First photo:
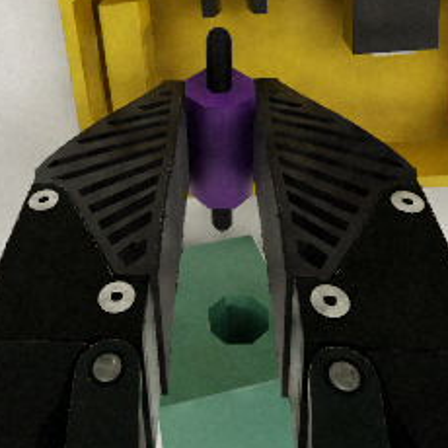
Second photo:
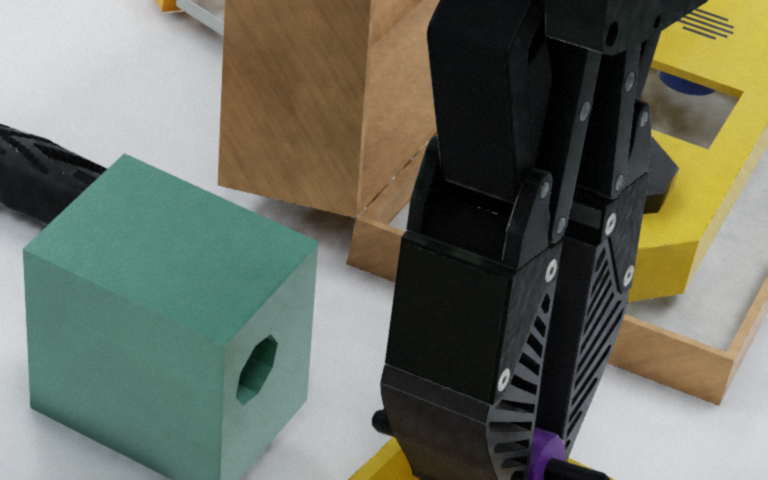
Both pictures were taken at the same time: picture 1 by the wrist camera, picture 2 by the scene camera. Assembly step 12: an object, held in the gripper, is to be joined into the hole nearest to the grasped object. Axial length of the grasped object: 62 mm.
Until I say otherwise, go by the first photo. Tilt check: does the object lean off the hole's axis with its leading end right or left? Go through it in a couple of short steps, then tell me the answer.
Leading end at (222, 225)
50 mm back along its center line: (219, 75)
If it were straight, that would be at (208, 55)
The difference has a component of 9.5 px right
At about 4.15 px/mm, that's 9.5 / 4.15 = 2.3 mm
Its tail end leans asin(2.3 / 50) = 3° that way, so its leading end points left
Answer: left

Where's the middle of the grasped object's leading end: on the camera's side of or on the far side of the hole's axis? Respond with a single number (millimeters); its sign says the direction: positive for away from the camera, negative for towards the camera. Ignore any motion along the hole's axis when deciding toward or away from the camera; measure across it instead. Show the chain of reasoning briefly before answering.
The first photo: leading end at (222, 225), hole at (238, 318)
The second photo: leading end at (375, 418), hole at (256, 369)
Let g be the gap along the axis, d the offset away from the first photo's camera, and s the offset to the right in the first photo
s ≈ -2.4 mm
In the first photo it looks 22.6 mm out along the axis: 0.71 g + 0.7 d + 0.01 s = 22.6
In the second photo it looks -1.8 mm across the axis (down is positive): 0.79 d + 0.62 s = -1.8
Solving: g = 32.3 mm, d = -0.4 mm
Answer: -0.4

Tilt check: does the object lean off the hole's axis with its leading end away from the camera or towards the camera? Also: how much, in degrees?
away, 12°

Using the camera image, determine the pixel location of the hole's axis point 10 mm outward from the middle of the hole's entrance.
(235, 290)

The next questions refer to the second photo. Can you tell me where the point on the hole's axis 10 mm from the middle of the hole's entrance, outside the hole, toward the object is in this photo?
(291, 386)

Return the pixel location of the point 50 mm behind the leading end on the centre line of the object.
(561, 473)

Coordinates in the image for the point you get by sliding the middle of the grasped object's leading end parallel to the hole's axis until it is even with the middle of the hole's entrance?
(262, 364)

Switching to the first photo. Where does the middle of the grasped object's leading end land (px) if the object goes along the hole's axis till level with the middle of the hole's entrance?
(229, 319)

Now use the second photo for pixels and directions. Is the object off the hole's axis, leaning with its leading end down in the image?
yes

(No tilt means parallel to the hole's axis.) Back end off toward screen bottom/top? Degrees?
Toward screen top, 8°
